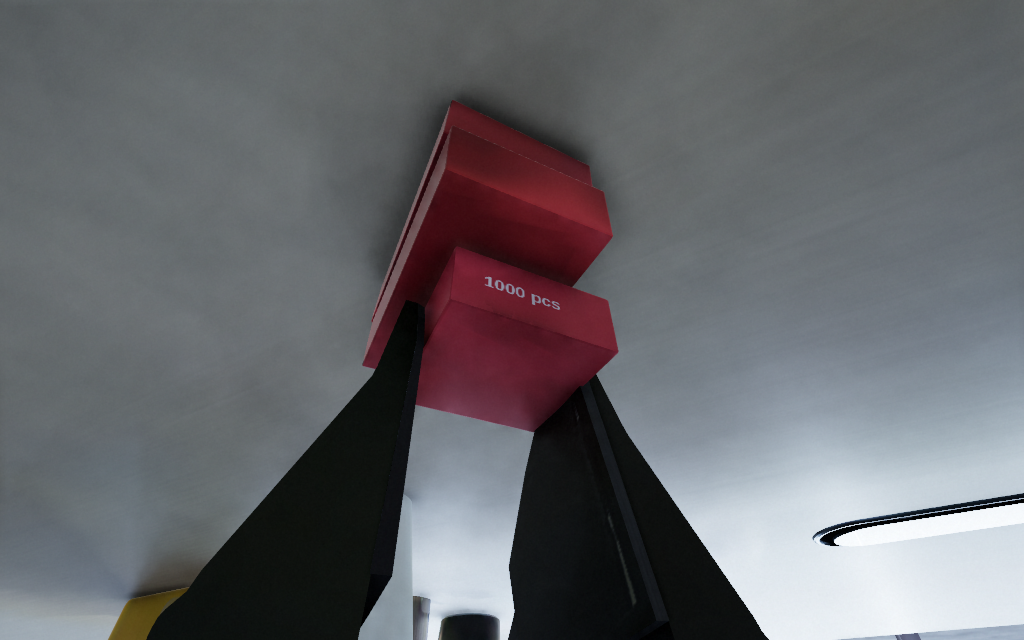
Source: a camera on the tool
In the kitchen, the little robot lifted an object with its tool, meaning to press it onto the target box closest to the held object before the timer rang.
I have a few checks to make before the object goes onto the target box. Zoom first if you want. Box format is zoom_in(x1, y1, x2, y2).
zoom_in(180, 0, 790, 610)
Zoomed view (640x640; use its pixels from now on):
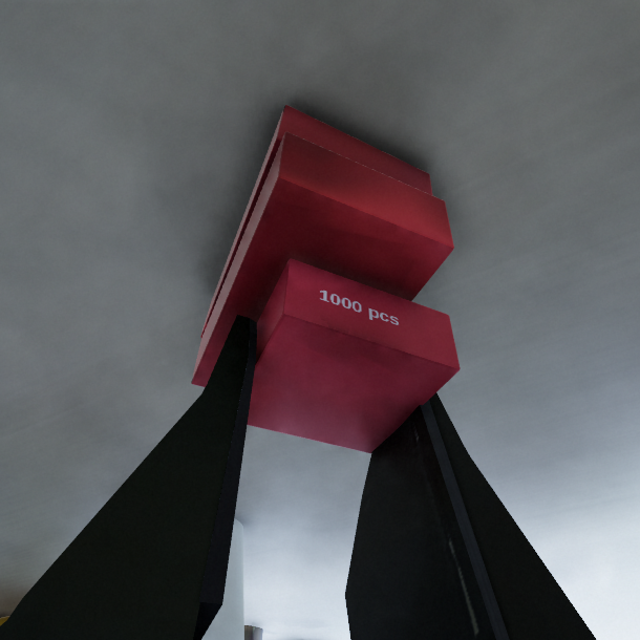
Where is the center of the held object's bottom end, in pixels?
(336, 341)
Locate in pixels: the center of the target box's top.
(303, 326)
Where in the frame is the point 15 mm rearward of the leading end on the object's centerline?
(335, 391)
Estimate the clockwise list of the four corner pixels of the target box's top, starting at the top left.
(278, 173), (456, 248), (319, 417), (189, 384)
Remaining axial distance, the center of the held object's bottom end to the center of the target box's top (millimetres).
1.6 mm
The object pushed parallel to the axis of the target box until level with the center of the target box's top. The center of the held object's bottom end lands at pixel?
(336, 337)
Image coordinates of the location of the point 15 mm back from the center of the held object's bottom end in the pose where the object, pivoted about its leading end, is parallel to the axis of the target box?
(336, 391)
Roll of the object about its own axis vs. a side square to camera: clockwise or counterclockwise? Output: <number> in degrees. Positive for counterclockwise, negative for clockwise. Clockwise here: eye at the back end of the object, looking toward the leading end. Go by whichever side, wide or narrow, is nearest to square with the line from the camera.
-25
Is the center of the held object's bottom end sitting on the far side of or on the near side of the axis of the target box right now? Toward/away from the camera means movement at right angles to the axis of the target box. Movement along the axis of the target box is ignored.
Far side
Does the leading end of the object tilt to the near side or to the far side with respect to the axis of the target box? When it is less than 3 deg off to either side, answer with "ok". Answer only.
ok
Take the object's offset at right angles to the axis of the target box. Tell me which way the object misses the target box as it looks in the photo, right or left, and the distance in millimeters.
Right, 8.0 millimeters
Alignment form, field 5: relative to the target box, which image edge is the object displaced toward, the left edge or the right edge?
Right edge
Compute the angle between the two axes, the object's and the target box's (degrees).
0 deg
